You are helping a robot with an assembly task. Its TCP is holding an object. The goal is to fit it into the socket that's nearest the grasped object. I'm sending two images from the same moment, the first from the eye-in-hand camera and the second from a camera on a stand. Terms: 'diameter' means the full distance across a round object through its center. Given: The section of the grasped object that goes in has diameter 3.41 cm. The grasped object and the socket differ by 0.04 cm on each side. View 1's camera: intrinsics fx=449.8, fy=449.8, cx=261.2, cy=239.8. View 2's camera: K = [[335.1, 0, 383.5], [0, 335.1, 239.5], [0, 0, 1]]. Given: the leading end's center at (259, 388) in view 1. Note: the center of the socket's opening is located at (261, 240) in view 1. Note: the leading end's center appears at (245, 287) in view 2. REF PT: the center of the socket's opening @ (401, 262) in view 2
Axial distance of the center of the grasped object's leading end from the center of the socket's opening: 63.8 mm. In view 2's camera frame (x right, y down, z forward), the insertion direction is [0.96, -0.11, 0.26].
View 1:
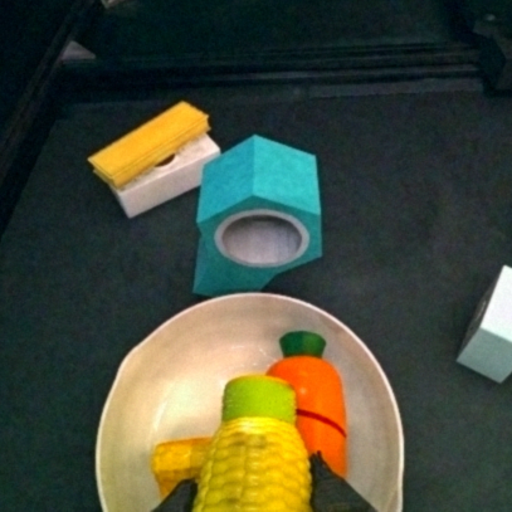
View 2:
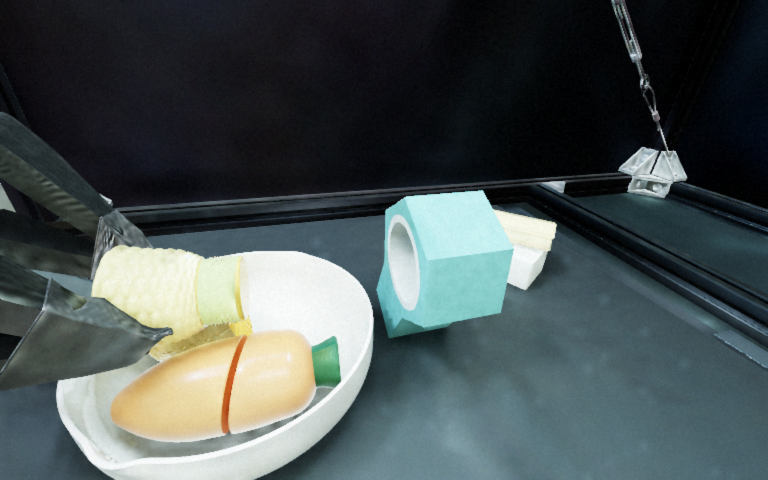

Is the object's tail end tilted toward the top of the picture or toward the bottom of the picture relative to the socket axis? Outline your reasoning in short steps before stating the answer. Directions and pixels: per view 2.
Leading end at (245, 287)
30 mm back along its center line: (156, 296)
If it were straight, that would be at (156, 299)
The difference has a component of 2.9 px toward the top of the picture
At about 2.76 px/mm, that's 2.9 / 2.76 = 1.1 mm
Its tail end leans asin(1.1 / 30) = 2° that way, so its leading end points toward the bottom of the picture
=> up
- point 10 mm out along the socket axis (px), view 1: (261, 259)
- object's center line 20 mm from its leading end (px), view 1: (257, 448)
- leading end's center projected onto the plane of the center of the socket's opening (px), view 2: (400, 266)
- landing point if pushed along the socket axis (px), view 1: (261, 244)
